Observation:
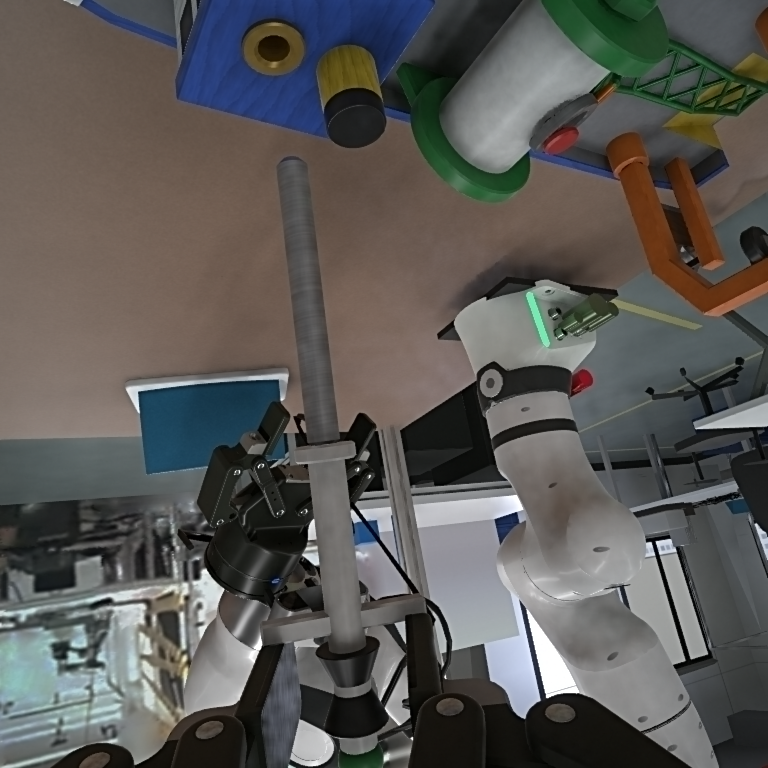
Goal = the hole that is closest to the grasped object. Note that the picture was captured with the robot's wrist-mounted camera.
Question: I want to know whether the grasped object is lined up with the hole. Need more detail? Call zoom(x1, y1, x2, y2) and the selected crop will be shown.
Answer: zoom(80, 0, 350, 270)
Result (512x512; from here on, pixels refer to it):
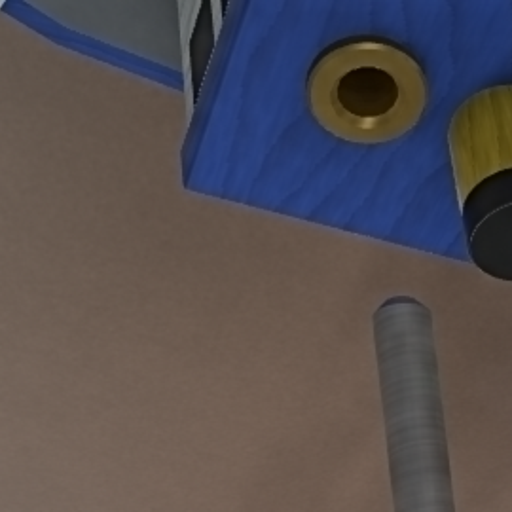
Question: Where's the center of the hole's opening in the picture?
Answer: (368, 97)
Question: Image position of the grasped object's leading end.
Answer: (400, 303)
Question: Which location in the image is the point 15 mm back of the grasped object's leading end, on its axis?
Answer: (413, 413)
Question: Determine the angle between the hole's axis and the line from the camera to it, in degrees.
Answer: 42.8
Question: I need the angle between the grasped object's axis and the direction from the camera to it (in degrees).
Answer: 66.7
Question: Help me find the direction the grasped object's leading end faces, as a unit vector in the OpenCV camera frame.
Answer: [-0.12, -0.99, 0.06]
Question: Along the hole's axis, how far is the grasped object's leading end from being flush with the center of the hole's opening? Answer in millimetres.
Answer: 34.1 mm
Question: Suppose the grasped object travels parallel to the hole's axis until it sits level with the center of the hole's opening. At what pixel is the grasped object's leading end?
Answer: (372, 106)
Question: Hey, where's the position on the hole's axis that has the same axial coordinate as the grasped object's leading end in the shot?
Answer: (396, 295)
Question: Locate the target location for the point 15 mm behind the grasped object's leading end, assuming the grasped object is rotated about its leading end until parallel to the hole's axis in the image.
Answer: (414, 398)
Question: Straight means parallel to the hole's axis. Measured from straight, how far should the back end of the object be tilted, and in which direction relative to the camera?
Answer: 15.8°, toward the camera
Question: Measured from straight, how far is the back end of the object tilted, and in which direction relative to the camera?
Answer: 15.8°, away from the camera
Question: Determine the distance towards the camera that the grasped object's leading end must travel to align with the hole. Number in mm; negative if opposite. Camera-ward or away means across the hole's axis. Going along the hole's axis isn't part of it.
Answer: +1.5
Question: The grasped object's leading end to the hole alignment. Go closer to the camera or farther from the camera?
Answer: closer
